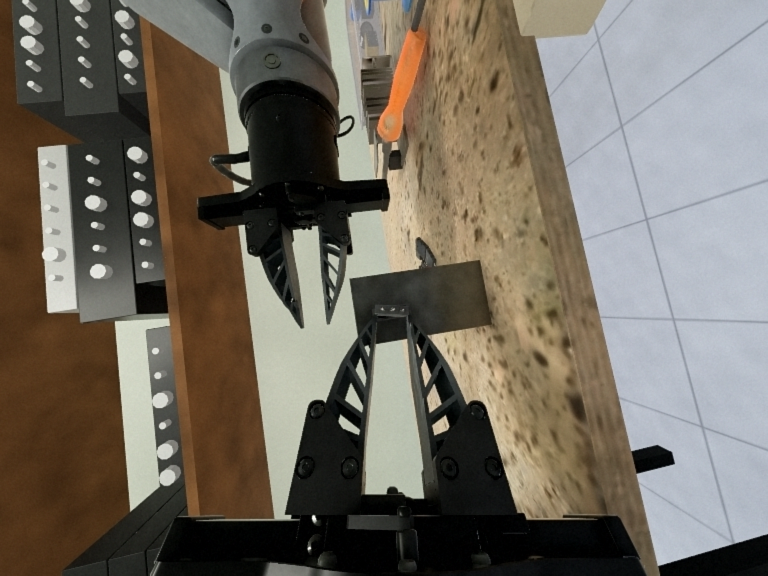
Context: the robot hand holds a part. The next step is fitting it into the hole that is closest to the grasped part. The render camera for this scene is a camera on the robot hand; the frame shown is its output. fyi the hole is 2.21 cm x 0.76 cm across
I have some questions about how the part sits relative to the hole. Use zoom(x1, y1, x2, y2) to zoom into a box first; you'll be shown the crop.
zoom(330, 250, 430, 350)
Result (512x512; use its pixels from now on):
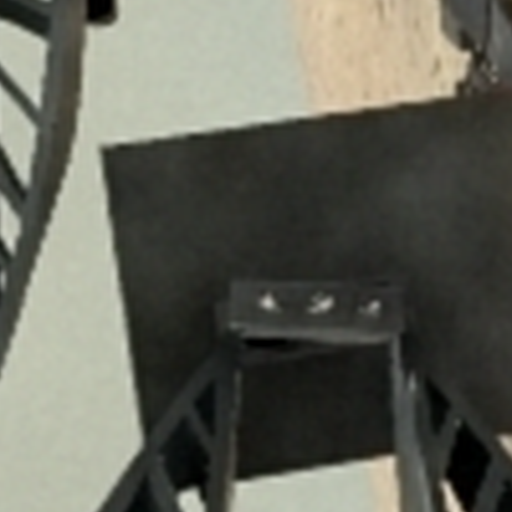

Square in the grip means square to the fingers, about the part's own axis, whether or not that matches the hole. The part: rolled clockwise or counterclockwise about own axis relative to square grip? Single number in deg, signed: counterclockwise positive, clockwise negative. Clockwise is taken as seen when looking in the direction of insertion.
-2

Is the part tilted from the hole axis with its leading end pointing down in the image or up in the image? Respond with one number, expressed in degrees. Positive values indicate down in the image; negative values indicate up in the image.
5

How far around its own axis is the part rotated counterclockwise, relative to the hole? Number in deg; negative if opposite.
-12

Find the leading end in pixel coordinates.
[309, 320]

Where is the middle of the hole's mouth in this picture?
[316, 319]

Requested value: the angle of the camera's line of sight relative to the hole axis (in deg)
6°

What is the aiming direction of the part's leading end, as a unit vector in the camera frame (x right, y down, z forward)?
[-0.01, 0.17, 0.99]

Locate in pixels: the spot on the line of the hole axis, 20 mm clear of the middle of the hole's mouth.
[333, 322]

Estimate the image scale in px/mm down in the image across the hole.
7.2

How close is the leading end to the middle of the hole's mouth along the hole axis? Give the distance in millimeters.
Hard to tell from nearly end-on: probably 0 to 12 mm. A look from the side would help.

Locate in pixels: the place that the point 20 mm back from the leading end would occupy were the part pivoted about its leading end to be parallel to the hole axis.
[326, 324]

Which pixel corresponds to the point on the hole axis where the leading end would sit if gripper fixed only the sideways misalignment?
[323, 321]

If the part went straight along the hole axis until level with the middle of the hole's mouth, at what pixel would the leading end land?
[303, 319]

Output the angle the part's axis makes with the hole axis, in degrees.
6°
